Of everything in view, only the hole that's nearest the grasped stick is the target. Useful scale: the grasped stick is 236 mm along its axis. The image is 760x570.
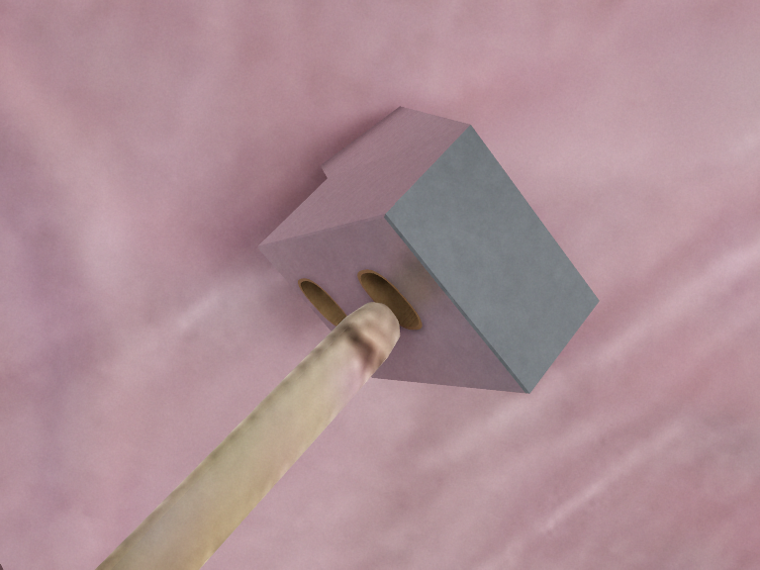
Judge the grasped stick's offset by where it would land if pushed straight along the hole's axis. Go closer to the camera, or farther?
Closer.
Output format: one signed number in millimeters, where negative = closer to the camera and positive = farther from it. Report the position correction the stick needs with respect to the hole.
-3
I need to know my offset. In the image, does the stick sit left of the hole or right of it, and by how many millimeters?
Right of it, 2 mm
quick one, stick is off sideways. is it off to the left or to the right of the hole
to the right
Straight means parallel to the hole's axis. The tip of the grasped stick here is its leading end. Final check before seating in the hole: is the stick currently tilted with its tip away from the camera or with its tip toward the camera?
It is tilted with its tip 14° away from the camera.
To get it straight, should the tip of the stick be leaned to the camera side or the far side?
Lean it 14° to the camera side.
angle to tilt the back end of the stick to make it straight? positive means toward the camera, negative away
-14°
